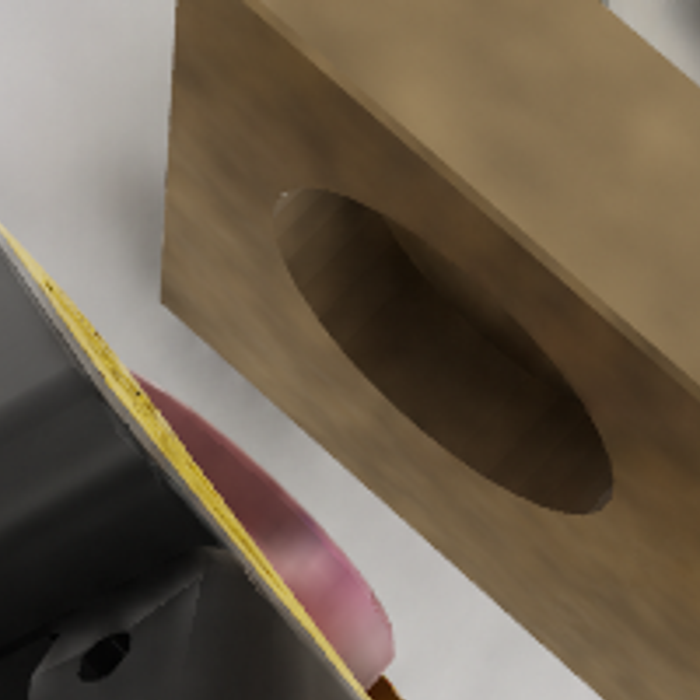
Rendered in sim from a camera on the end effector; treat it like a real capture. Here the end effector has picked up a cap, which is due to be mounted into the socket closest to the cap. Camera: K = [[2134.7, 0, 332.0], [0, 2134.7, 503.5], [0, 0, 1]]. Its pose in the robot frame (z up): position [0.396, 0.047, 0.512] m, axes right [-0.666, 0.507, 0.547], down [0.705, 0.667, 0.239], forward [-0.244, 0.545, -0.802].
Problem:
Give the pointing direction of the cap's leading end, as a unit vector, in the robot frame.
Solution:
[-1.00, -0.02, 0.01]

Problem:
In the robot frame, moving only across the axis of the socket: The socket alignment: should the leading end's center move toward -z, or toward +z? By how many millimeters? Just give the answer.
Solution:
3 mm -z

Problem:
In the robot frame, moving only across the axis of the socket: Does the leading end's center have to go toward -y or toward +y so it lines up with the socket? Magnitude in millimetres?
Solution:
5 mm +y

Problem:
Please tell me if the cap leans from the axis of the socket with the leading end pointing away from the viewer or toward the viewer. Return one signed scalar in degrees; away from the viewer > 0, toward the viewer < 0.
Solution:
-1

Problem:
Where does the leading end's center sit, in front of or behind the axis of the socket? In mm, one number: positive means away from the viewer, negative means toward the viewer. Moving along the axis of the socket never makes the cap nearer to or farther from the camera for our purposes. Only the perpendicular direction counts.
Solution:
-5

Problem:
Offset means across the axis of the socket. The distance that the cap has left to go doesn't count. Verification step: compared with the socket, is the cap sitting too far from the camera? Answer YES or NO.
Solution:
NO
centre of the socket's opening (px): (438, 356)
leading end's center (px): (238, 506)
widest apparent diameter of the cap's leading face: 436 px
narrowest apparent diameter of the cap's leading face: 88 px
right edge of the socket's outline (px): (599, 511)
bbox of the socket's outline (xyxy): [273, 188, 611, 514]
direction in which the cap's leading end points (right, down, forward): [0.66, -0.71, 0.23]
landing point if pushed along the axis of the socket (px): (424, 312)
